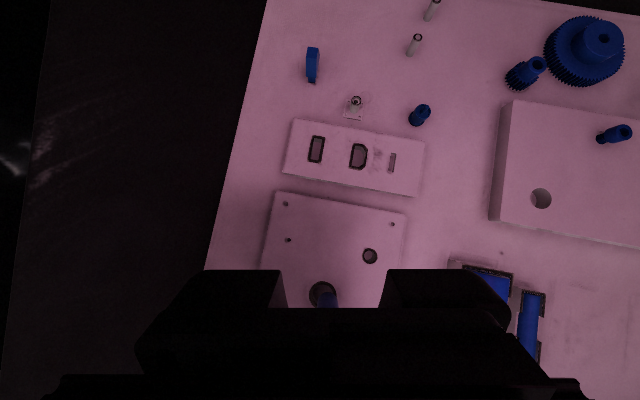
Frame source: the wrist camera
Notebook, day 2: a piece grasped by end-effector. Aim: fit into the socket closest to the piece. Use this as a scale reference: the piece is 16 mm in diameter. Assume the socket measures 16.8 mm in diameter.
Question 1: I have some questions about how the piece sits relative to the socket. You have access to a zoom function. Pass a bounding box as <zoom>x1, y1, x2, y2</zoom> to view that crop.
<zoom>280, 260, 380, 360</zoom>
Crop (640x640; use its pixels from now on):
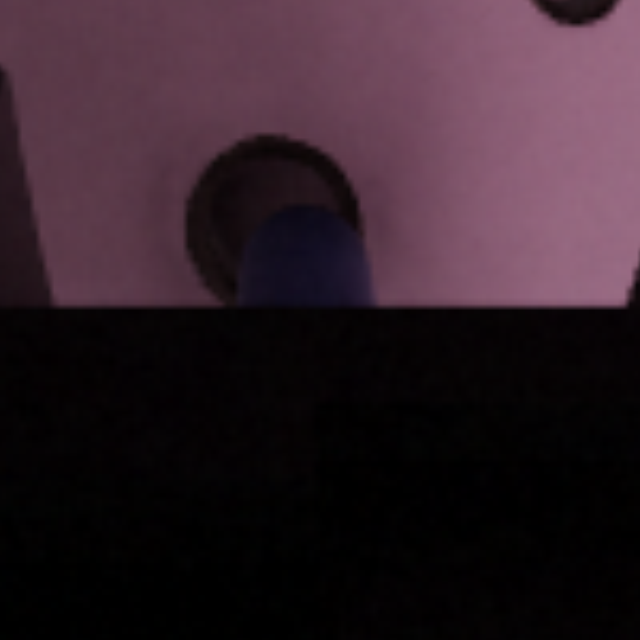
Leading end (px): x=305, y=270
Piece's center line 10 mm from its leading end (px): x=306, y=301
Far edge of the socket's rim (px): x=276, y=296
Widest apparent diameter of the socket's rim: 140 px
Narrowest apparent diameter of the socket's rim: 134 px
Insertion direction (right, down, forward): [0.01, 0.10, 0.99]
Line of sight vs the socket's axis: 17.1°
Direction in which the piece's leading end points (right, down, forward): [0.02, 0.10, 1.00]
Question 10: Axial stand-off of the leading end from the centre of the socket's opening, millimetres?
Can't tell exactly from this far: probably 0 to 20 mm. A closer look would help.
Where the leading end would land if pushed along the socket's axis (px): x=304, y=258
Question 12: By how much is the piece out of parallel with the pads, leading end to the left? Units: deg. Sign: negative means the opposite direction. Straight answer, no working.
0.1
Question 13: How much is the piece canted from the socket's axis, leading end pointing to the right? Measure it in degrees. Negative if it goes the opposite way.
0.4
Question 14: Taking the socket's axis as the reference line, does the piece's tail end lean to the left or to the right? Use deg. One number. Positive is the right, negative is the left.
-0.4
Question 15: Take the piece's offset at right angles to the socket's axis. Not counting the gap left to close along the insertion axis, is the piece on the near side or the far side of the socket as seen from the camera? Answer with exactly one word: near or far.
far
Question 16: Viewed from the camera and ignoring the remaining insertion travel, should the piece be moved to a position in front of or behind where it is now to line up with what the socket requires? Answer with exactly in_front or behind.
in_front
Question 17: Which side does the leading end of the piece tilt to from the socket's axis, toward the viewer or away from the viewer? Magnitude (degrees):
Toward, 0.2°
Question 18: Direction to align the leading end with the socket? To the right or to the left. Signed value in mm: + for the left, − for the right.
3.7
